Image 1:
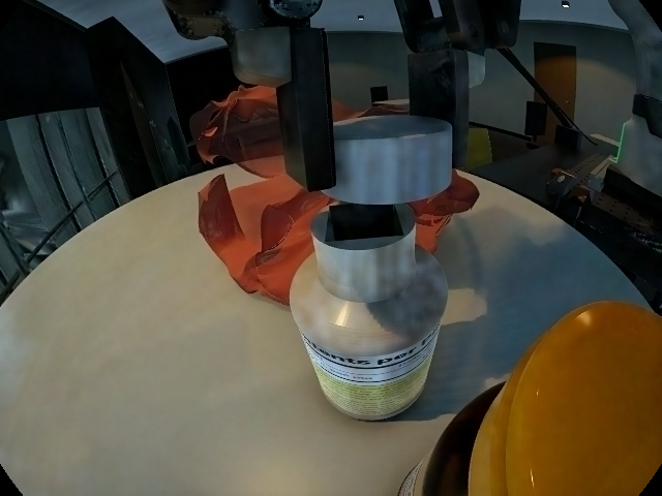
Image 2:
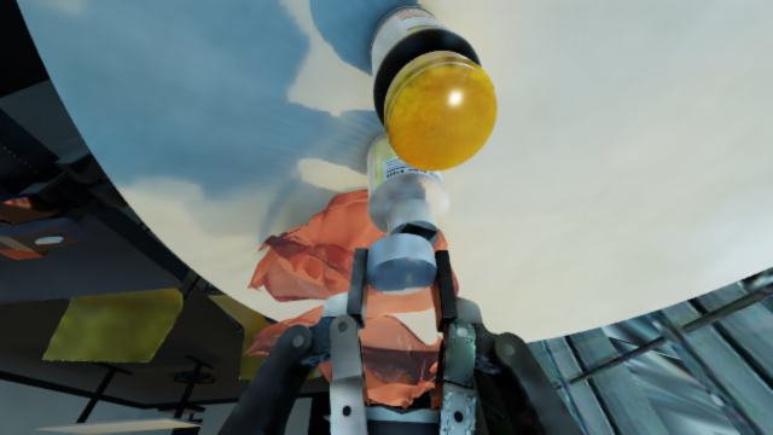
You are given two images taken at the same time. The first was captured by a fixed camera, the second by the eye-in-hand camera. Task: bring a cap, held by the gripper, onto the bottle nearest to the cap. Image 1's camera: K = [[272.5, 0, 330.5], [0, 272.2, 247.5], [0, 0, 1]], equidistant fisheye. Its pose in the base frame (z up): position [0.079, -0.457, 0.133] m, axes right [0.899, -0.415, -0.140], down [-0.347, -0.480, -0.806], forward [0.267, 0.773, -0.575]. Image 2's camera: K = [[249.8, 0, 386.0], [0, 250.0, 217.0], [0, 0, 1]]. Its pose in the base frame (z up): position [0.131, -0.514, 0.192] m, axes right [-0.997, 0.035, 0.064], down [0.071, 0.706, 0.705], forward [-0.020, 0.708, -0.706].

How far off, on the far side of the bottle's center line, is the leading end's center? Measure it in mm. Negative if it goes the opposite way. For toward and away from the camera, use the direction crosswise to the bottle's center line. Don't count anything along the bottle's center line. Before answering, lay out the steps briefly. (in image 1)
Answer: Image 1: leading end at (384, 175), bottle at (362, 218)
Image 2: leading end at (399, 255), bottle at (414, 238)
Let g be the gap along the axis, d the offset away from image 1's camera, and s the offset to the right in image 1
s ≈ 7.3 mm
In image 1 it looks 12.2 mm out along the axis: 0.87 g + 0.5 d - 0.03 s = 12.2
In image 2 it looks -10.1 mm across the axis (right is positive): -0.64 d - 0.77 s = -10.1
Solving: g = 10.3 mm, d = 7.0 mm
=> +7.0
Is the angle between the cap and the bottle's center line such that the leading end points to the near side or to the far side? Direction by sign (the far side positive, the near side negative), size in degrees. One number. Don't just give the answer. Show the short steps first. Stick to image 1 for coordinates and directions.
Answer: Leading end at (384, 175)
10 mm back along its center line: (381, 143)
If it were straight, that would be at (382, 143)
The difference has a component of 0.2 px to the far side
At about 0.88 px/mm, that's 0.2 / 0.88 = 0.2 mm
Its back end leans asin(0.2 / 10) = 1° that way, so its leading end points to the near side
=> -1
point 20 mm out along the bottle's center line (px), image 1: (355, 152)
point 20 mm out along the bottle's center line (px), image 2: (419, 265)
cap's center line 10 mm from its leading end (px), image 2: (401, 269)
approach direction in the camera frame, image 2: [-0.06, -0.71, 0.71]
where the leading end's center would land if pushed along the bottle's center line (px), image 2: (398, 241)
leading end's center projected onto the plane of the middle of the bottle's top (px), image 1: (386, 206)
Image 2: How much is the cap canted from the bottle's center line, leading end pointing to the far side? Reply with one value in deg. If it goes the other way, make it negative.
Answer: -1
